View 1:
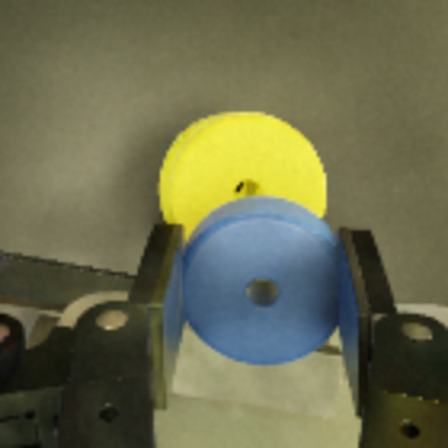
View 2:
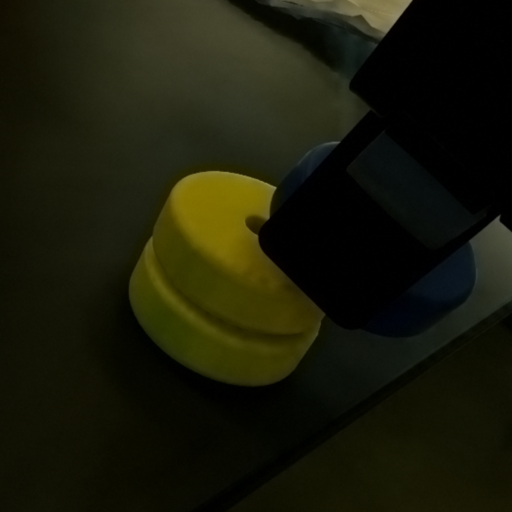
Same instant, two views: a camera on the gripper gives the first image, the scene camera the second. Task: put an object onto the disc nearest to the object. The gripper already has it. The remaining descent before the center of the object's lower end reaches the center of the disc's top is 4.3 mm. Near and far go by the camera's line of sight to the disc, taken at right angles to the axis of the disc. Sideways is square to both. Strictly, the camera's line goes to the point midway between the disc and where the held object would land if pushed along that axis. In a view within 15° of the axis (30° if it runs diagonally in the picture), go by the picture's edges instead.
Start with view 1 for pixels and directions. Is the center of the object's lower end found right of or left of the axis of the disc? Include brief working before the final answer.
Leading end at (262, 268), disc at (248, 194)
Gap along the axis ≈ 4.3 mm
Pushed straight on, it lands at (260, 263)
Its miss has a component of 11.9 px right
Scale that way ≈ 4.35 px/mm
Offset = 11.9 / 4.35 = 2.7 mm
Final answer: right
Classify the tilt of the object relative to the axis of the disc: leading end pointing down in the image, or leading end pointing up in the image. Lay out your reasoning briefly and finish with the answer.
Leading end at (262, 268)
10 mm back along its center line: (262, 290)
If it were straight, that would be at (267, 281)
The difference has a component of 9.5 px down in the image
At about 4.66 px/mm, that's 9.5 / 4.66 = 2.0 mm
Its back end leans asin(2.0 / 10) = 12° that way, so its leading end points up in the image
Final answer: up
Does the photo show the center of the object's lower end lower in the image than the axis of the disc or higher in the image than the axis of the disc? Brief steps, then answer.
Leading end at (262, 268), disc at (248, 194)
Gap along the axis ≈ 4.3 mm
Pushed straight on, it lands at (260, 263)
Its miss has a component of 69.4 px down in the image
Scale that way ≈ 4.31 px/mm
Offset = 69.4 / 4.31 = 16.1 mm
Final answer: lower
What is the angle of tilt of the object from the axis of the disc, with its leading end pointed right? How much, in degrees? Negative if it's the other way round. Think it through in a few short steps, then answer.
Leading end at (262, 268)
10 mm back along its center line: (262, 290)
If it were straight, that would be at (267, 281)
The difference has a component of 4.6 px left
At about 4.72 px/mm, that's 4.6 / 4.72 = 1.0 mm
Its back end leans asin(1.0 / 10) = 6° that way, so its leading end points right
Final answer: 6
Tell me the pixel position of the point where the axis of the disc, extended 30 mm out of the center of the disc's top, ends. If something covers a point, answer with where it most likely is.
(262, 222)
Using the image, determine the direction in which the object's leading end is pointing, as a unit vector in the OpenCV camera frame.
[0.09, -0.25, 0.96]
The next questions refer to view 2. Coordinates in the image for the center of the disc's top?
(262, 226)
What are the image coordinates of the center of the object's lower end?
(353, 254)
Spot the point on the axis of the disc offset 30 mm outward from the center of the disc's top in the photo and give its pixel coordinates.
(339, 91)
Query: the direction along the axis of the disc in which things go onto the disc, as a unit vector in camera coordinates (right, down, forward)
[-0.30, 0.77, 0.57]
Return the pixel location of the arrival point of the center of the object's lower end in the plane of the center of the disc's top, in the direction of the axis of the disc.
(341, 271)
